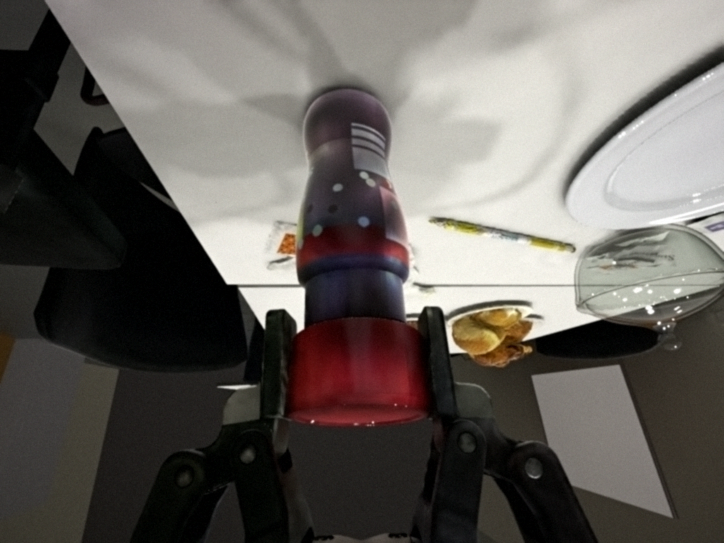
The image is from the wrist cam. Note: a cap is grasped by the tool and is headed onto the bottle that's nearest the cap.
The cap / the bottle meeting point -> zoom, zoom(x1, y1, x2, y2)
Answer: zoom(280, 250, 480, 450)
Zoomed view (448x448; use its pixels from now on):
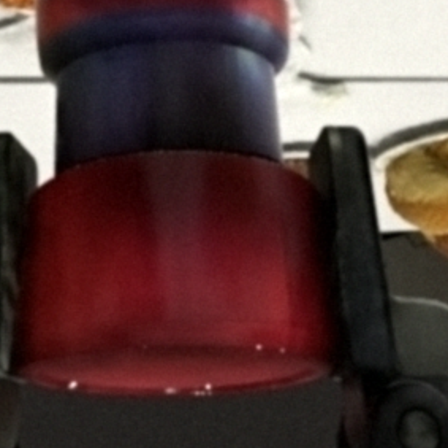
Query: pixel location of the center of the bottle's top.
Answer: (170,177)
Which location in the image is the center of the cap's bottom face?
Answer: (174,209)
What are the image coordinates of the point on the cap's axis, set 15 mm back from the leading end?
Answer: (174,295)
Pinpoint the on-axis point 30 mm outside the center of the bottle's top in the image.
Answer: (179,357)
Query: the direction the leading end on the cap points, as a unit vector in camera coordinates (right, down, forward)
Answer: [-0.01, -0.84, 0.54]
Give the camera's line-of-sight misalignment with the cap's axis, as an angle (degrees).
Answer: 70
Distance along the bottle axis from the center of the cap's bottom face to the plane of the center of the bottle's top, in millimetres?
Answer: 6 mm
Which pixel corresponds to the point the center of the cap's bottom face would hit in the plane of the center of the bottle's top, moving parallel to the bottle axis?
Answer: (172,177)
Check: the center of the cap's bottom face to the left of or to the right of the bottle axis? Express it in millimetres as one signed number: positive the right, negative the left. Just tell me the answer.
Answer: 0
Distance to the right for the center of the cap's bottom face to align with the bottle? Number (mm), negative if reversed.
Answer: 0
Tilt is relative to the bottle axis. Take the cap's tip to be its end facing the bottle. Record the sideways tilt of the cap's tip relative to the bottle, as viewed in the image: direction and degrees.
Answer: Right, 3°
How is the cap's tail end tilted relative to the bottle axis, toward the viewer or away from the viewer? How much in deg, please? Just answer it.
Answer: 10° toward
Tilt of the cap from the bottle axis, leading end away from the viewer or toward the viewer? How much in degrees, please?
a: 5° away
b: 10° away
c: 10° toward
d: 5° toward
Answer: b
